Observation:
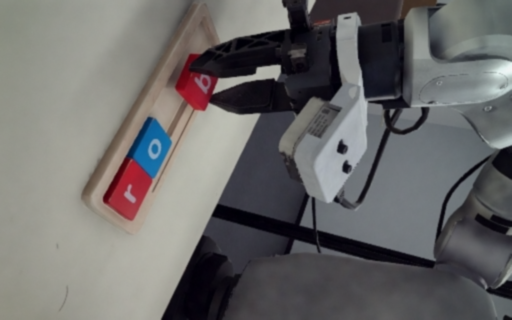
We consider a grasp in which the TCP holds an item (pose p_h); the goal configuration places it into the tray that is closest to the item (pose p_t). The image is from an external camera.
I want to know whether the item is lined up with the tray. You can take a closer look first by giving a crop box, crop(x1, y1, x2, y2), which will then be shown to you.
crop(50, 0, 320, 270)
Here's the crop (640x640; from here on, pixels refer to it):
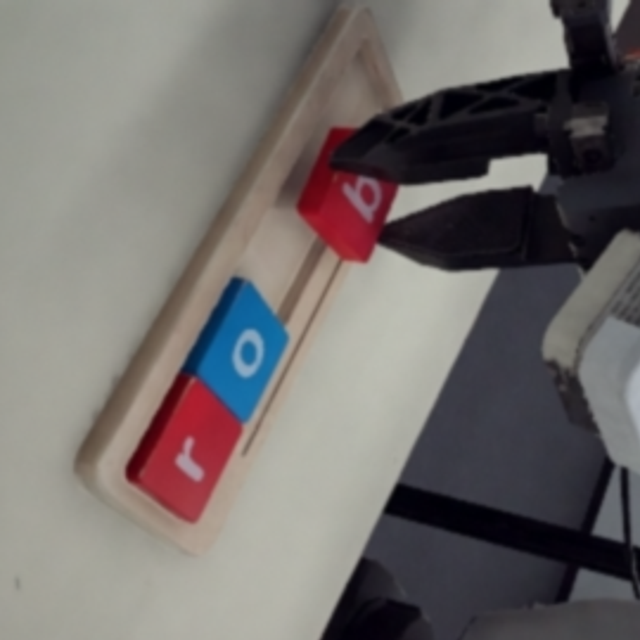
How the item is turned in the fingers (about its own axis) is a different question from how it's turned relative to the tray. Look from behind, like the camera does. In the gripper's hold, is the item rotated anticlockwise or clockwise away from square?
It's rotated anticlockwise by 10 degrees.
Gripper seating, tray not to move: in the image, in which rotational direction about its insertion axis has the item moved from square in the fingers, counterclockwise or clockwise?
Counterclockwise
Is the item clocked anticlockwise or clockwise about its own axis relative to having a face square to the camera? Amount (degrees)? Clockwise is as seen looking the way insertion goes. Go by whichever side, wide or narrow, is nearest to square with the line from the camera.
30 degrees clockwise
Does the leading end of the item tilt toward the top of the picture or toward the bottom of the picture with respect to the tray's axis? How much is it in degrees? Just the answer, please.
2 degrees down
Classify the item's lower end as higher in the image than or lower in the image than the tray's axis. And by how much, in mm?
3.7 mm lower
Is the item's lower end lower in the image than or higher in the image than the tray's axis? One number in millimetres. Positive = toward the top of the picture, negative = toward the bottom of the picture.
-3.7
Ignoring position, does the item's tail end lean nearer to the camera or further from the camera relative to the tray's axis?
nearer
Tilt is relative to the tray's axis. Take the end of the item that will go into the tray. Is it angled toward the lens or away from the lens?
Away from the lens
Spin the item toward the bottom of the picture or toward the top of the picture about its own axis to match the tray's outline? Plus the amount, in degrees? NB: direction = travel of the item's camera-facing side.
8 degrees up
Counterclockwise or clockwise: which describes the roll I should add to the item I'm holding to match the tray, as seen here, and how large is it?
Clockwise, 8°.
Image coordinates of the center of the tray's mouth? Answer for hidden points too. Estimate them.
[324, 181]
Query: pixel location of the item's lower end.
[338, 195]
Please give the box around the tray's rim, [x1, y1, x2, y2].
[233, 32, 396, 336]
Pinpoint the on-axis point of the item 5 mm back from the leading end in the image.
[351, 196]
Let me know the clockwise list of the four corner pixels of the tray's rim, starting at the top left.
[367, 32], [396, 108], [280, 336], [233, 273]
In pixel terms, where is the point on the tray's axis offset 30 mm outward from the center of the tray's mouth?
[407, 193]
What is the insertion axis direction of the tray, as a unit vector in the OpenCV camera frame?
[-0.92, -0.20, 0.33]
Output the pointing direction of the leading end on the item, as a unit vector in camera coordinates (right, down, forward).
[-0.88, -0.17, 0.44]
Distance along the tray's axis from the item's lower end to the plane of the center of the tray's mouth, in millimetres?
4.4 mm
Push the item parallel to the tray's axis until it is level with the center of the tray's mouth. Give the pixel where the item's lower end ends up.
[326, 193]
